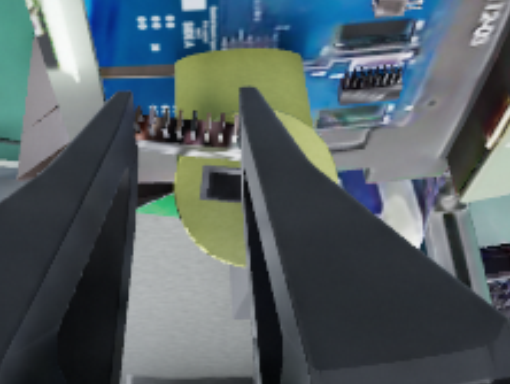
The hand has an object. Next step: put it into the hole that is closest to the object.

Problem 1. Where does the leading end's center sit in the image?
[189, 144]
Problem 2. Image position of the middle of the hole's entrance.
[257, 186]
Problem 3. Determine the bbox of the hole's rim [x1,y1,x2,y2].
[206, 167, 306, 204]
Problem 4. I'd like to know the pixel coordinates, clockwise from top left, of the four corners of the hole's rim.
[210, 167], [306, 174], [304, 204], [206, 197]
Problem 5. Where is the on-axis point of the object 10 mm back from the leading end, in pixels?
[187, 129]
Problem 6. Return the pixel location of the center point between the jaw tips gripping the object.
[187, 113]
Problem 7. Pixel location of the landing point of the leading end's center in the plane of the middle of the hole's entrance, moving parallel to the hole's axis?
[190, 162]
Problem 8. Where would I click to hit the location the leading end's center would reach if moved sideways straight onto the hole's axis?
[269, 172]
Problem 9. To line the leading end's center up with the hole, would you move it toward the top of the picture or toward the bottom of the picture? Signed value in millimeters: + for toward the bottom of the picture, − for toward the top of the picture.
+6.4
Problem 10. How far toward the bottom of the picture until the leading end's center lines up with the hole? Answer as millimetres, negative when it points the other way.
+6.4
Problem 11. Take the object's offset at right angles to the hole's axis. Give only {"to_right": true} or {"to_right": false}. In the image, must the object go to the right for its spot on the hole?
{"to_right": true}
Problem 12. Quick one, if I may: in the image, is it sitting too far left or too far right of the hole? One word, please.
left
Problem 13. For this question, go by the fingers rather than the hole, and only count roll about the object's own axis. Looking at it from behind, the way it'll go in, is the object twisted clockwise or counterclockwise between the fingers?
clockwise
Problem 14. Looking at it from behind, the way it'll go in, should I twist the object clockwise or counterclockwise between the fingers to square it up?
counterclockwise
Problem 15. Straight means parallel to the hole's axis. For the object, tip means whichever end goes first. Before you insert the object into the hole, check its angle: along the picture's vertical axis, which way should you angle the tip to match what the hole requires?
Up
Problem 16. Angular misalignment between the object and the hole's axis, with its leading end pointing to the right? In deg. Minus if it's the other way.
+2
